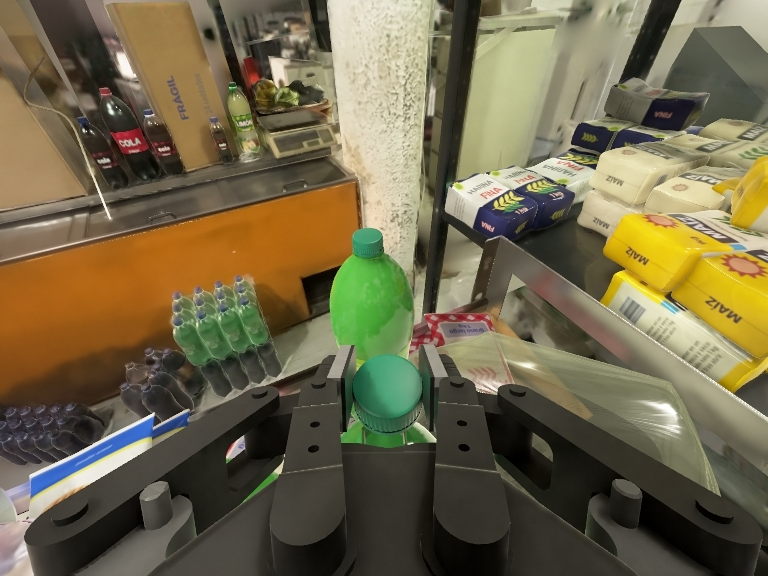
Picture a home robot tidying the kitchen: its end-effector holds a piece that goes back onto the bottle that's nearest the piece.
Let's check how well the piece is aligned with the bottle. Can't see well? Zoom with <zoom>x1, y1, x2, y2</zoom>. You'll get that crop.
<zoom>320, 360, 470, 510</zoom>
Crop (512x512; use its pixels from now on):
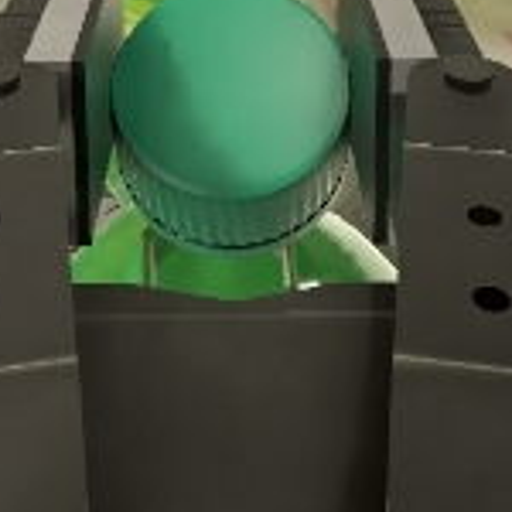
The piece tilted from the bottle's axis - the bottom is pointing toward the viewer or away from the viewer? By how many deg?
away, 4°
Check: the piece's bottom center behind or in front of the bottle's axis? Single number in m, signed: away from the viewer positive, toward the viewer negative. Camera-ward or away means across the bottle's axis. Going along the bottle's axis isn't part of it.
0.000
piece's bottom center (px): (232,138)
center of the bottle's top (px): (218,258)
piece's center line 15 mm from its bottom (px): (230,84)
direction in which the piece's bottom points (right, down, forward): [0.02, 0.71, 0.71]
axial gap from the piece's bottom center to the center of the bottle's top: 0.036 m
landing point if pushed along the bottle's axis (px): (235,257)
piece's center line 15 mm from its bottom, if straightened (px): (230,77)
